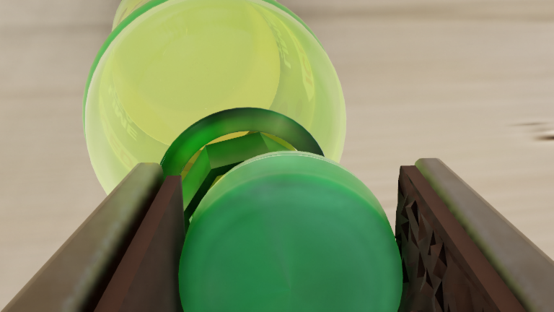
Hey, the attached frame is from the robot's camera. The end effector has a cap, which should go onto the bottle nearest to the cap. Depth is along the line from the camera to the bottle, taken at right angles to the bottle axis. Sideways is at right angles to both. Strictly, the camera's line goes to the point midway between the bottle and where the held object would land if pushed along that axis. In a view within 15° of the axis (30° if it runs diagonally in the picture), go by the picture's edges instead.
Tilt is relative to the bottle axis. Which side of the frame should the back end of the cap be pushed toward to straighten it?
Right
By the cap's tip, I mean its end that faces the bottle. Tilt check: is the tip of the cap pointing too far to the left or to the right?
right
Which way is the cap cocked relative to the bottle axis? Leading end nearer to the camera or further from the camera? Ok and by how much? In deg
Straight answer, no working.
10° further
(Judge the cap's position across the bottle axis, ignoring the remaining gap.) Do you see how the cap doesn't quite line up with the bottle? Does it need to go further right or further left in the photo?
It needs to go further left.
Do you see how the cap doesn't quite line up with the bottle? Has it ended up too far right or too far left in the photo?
It's ended up too far right.
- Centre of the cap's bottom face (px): [289, 243]
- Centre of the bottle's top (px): [256, 226]
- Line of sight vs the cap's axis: 22°
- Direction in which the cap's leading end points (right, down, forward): [0.01, -0.24, 0.97]
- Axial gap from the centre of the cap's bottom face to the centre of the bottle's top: 7.1 mm
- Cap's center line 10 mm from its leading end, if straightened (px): [304, 277]
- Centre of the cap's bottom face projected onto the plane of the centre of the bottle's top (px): [279, 223]
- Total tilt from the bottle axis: 13°
